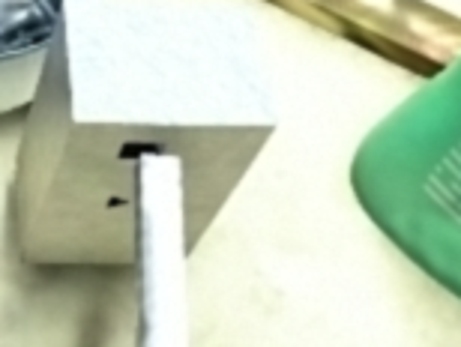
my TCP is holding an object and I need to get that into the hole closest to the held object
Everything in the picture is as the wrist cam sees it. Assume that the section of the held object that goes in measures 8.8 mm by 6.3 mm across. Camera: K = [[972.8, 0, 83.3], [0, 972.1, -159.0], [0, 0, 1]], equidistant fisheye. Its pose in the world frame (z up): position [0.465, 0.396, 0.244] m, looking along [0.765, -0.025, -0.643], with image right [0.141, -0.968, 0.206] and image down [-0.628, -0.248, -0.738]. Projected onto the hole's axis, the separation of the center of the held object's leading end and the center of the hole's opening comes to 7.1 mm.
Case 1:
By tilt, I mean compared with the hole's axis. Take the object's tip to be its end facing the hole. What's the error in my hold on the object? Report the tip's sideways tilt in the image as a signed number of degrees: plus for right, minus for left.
5.7°
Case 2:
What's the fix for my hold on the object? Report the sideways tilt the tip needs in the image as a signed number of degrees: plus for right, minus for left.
-5.7°
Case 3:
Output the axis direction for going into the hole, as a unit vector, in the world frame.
[0.97, 0.22, 0.00]
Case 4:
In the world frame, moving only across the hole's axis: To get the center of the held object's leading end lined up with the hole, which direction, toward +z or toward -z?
-z
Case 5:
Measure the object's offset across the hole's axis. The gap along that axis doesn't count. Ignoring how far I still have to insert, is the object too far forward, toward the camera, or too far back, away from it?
It's too far forward.
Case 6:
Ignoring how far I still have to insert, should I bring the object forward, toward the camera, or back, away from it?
I should bring it back.
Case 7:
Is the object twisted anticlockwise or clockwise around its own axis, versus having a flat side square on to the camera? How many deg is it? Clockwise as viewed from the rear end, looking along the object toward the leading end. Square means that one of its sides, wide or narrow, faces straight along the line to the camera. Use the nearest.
Unclear from this view: somewhere between 30.0 deg clockwise and 4.0 deg anticlockwise. I'd look again from closer, or from another side.
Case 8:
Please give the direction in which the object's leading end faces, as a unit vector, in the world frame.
[0.99, 0.13, 0.02]
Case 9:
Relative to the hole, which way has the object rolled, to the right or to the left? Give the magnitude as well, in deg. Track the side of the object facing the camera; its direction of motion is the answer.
Can't tell exactly from this view: somewhere between 9.0 deg left and 25.0 deg right. A closer look or another angle would help.
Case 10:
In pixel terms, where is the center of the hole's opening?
[141, 150]
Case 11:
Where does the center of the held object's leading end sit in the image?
[157, 161]
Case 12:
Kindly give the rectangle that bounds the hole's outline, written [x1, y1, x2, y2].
[116, 142, 167, 159]
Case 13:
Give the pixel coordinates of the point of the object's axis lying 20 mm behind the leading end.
[159, 246]
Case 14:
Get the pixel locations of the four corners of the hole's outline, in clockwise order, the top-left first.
[124, 142], [167, 142], [159, 159], [116, 158]
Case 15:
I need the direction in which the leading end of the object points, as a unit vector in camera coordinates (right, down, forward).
[0.02, -0.67, 0.74]
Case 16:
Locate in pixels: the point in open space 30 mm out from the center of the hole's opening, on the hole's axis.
[158, 274]
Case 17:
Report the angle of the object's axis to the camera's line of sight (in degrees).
60.9
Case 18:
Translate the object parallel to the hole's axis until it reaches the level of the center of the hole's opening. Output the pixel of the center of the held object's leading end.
[153, 132]
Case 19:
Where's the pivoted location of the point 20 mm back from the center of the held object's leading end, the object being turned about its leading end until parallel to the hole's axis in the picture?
[169, 246]
